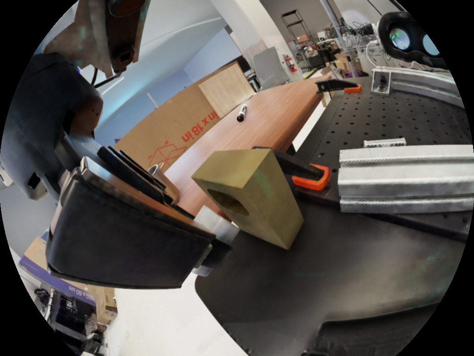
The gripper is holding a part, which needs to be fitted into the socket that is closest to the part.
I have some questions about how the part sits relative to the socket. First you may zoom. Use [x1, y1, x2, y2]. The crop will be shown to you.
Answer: [190, 170, 290, 270]
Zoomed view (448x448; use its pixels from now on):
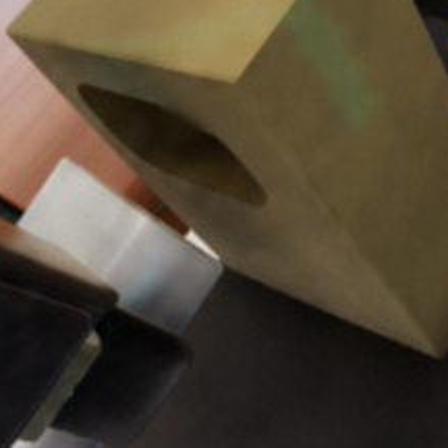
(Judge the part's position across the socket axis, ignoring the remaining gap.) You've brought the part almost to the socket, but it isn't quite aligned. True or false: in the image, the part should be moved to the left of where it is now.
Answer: True
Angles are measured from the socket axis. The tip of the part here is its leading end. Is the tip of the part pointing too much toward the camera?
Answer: Yes
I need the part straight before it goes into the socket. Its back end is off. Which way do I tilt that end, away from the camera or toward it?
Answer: Toward the camera.
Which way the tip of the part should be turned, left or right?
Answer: It should be turned to the right.
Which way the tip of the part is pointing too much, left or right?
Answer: It points too much to the left.
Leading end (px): (141, 208)
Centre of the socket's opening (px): (166, 144)
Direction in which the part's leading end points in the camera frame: [0.55, -0.80, 0.23]
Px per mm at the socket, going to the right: 5.6
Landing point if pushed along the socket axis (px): (176, 160)
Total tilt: 11°
